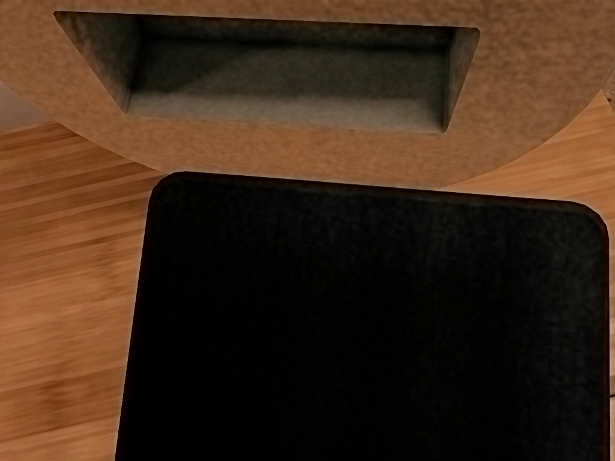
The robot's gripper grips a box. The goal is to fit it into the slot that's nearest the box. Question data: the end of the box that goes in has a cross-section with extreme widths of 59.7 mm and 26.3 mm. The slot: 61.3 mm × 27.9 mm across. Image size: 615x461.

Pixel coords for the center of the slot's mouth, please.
(270, 79)
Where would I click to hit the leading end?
(366, 201)
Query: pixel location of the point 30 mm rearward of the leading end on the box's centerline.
(352, 402)
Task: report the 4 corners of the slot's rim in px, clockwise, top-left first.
(49, 10), (483, 27), (445, 134), (125, 115)
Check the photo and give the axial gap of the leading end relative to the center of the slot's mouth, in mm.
19.1 mm
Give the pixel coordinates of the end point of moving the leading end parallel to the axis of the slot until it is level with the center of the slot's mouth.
(374, 95)
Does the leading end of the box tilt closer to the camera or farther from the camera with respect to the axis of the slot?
Closer
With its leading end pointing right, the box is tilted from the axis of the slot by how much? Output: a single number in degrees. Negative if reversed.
-2
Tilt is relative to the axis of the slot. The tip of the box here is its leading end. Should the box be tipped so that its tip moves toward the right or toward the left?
Its tip should move toward the right.
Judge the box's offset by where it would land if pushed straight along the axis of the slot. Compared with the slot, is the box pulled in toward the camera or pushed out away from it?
Pushed out
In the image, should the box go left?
Yes
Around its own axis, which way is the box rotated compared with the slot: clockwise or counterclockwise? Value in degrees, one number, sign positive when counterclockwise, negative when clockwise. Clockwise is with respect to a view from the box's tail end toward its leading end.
-1
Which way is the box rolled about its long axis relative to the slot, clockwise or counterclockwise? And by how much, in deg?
Clockwise, 1 degree
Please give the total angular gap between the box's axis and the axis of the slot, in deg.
10 degrees
